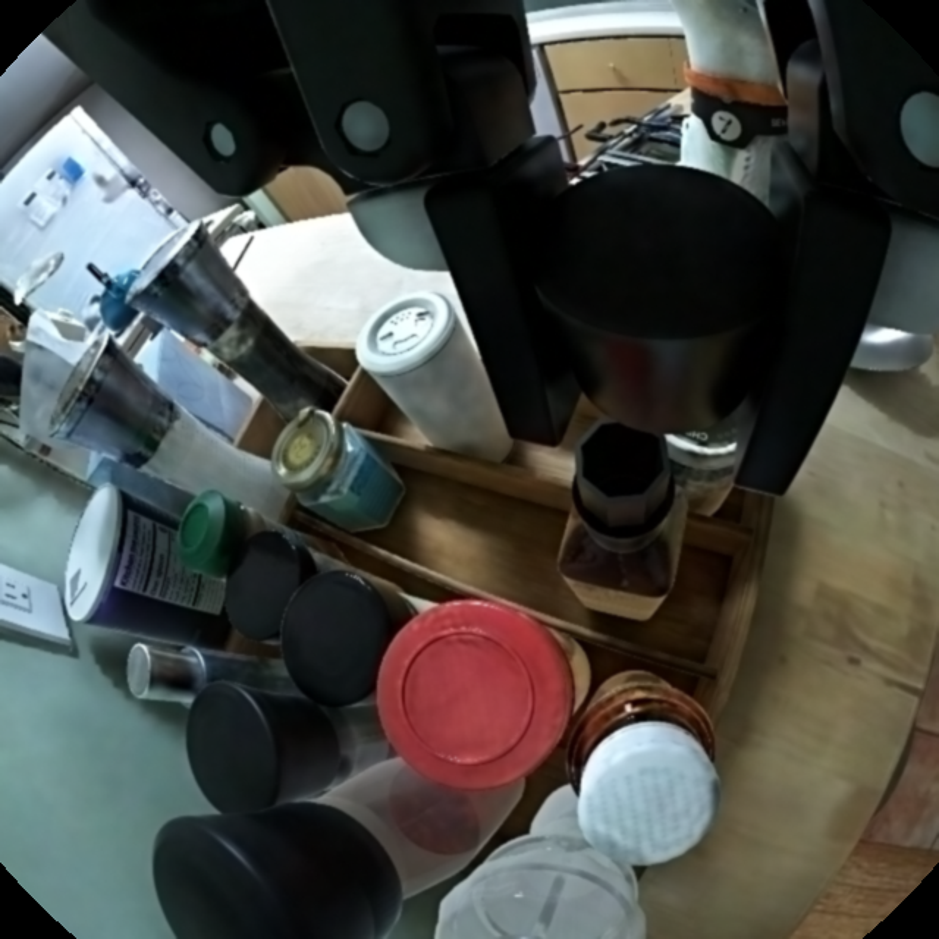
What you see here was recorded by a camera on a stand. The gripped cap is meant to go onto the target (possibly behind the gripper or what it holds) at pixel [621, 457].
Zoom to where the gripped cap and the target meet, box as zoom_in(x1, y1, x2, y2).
zoom_in(340, 50, 860, 570)
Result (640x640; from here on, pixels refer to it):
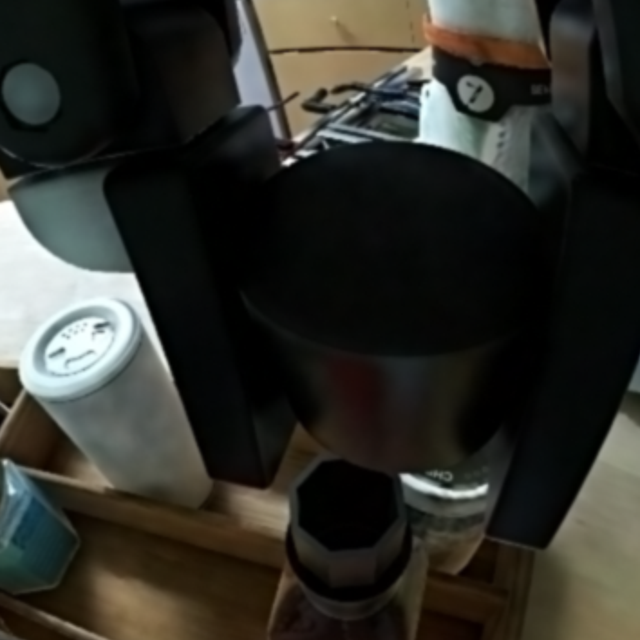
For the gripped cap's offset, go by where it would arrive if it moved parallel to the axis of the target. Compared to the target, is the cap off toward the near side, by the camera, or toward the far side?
Toward the near side, 1.3 mm.
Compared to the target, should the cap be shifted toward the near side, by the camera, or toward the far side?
Toward the far side, 1.3 mm.
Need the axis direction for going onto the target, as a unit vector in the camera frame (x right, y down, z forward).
[0.34, 0.42, 0.84]
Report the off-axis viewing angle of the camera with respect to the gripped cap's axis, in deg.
35.6°
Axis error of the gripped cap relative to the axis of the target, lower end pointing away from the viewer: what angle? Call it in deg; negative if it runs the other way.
5.4
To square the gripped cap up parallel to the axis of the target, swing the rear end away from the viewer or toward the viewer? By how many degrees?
Away, 5.4°
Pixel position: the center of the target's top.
(346, 502)
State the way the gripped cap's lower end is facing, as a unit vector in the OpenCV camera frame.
[0.39, 0.33, 0.86]
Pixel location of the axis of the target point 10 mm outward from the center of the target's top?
(344, 473)
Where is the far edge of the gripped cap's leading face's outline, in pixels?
(389, 279)
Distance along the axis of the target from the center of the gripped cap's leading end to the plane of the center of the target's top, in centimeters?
3.68 cm
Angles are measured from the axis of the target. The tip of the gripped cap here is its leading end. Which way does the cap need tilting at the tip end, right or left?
Left
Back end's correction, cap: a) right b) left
a
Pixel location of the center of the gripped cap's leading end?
(398, 364)
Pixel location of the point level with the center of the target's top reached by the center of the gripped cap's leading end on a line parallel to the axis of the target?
(387, 510)
